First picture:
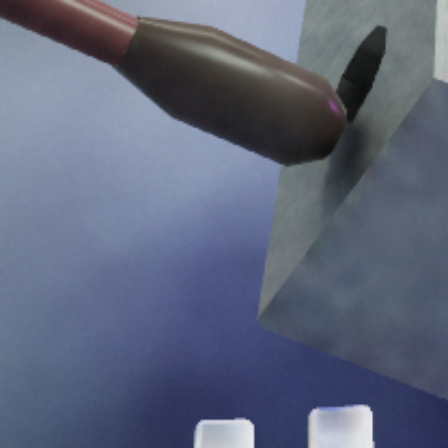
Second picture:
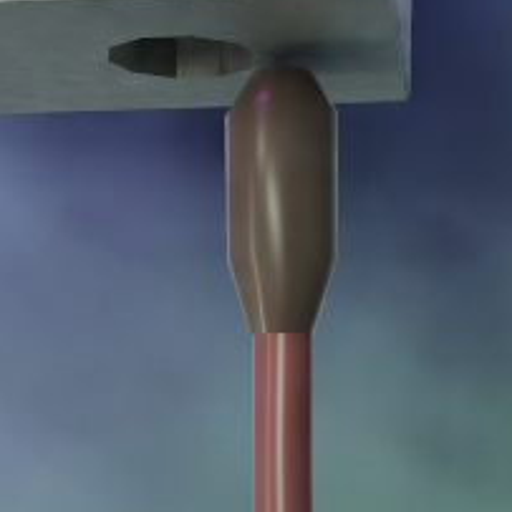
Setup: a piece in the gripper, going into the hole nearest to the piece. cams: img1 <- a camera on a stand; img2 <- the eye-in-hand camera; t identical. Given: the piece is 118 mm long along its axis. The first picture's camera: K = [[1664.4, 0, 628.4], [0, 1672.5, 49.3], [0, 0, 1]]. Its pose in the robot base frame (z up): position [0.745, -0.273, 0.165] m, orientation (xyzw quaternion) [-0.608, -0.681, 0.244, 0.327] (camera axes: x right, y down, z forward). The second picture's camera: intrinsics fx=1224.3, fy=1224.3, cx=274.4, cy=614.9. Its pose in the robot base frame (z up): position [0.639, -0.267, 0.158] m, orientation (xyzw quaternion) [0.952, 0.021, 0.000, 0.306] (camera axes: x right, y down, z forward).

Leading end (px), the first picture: (333, 134)
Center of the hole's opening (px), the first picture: (355, 82)
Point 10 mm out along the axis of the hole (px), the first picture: (259, 38)
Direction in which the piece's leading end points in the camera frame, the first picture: [0.83, 0.41, 0.38]
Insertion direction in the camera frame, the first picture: [0.83, 0.42, 0.38]
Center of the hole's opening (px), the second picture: (183, 58)
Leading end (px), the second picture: (281, 74)
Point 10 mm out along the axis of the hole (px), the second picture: (184, 191)
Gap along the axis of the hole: 1.3 mm
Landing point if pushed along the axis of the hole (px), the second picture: (281, 57)
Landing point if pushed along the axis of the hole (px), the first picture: (346, 139)

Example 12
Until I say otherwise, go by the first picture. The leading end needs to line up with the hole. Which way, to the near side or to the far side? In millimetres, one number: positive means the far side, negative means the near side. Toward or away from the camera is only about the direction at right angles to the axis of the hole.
5.8

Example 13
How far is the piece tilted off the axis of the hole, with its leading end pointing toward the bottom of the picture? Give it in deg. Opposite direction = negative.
0
